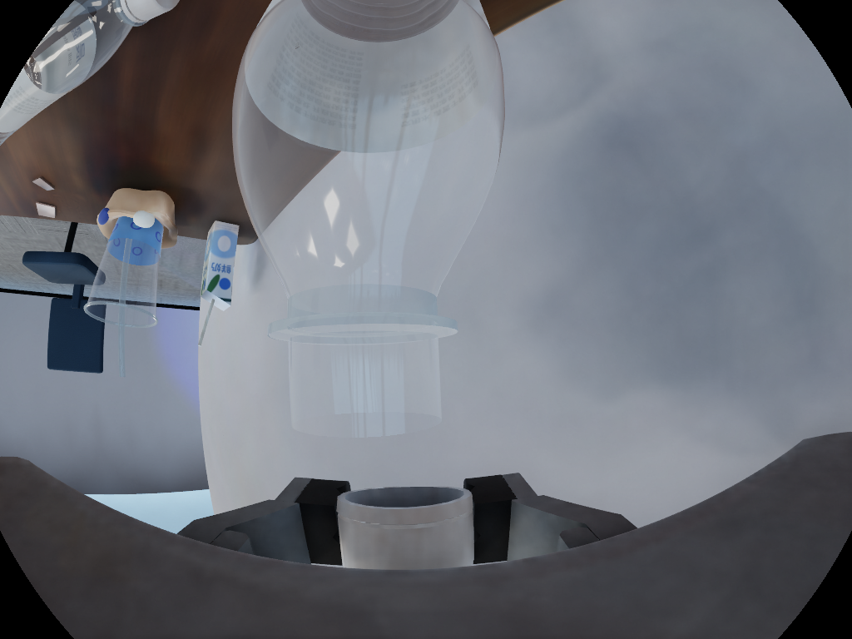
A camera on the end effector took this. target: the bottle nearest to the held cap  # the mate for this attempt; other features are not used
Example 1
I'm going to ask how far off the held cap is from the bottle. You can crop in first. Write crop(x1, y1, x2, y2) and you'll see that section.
crop(220, 289, 570, 639)
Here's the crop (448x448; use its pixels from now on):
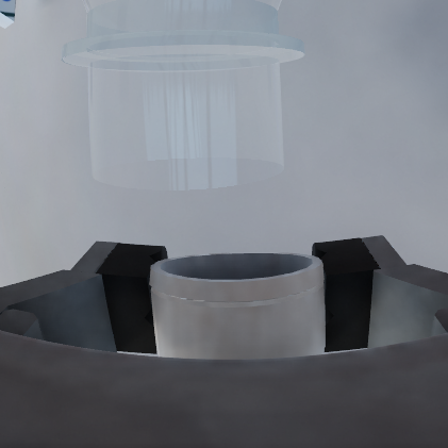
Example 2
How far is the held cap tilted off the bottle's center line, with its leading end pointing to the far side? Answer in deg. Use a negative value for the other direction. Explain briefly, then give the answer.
Leading end at [236, 264]
10 mm back along its center line: [239, 315]
If it were straight, that would be at [239, 310]
The difference has a component of 5.3 px to the near side
At about 2.49 px/mm, that's 5.3 / 2.49 = 2.1 mm
Its rear end leans asin(2.1 / 10) = 12° that way, so its leading end points to the far side
So: 12
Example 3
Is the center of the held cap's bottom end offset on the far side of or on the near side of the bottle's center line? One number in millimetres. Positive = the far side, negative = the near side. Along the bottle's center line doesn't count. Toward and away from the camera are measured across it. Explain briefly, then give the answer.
Leading end at [236, 264], bottle at [183, 64]
Gap along the axis ≈ 35.2 mm
Pushed straight on, it lands at [226, 71]
Its miss has a component of 7.9 px to the far side
Scale that way ≈ 0.5 px/mm
Offset = 7.9 / 0.5 = 15.8 mm
So: 15.8
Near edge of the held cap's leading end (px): [243, 281]
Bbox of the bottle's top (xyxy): [63, 49, 303, 73]
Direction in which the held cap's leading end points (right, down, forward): [-0.05, -0.94, 0.35]
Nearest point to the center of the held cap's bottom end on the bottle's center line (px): [198, 305]
